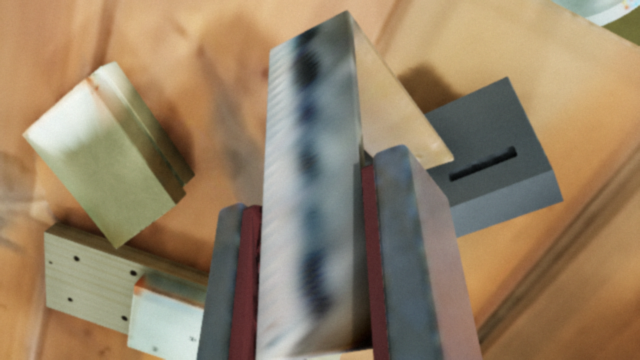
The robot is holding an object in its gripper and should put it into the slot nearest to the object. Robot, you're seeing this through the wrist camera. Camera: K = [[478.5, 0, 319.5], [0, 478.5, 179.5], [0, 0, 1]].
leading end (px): [423, 167]
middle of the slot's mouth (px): [481, 164]
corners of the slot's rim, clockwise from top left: [446, 172], [513, 145], [518, 155], [450, 182]
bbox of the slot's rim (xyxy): [446, 145, 518, 182]
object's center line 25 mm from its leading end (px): [387, 124]
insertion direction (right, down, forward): [0.51, 0.44, 0.74]
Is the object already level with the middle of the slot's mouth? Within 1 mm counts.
no
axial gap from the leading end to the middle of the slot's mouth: 5.9 mm
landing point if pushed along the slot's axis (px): [429, 176]
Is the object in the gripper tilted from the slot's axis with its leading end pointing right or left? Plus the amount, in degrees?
1° right
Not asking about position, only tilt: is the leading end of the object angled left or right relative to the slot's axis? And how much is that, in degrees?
1° right
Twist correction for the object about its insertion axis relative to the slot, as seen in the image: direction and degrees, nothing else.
counterclockwise 6°
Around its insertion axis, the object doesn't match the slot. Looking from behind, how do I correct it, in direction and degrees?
Counter-clockwise by 6°
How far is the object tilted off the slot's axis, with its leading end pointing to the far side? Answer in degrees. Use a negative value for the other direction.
-1
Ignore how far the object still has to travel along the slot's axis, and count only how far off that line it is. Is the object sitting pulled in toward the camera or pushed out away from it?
Pushed out away from the camera, 5.8 mm.
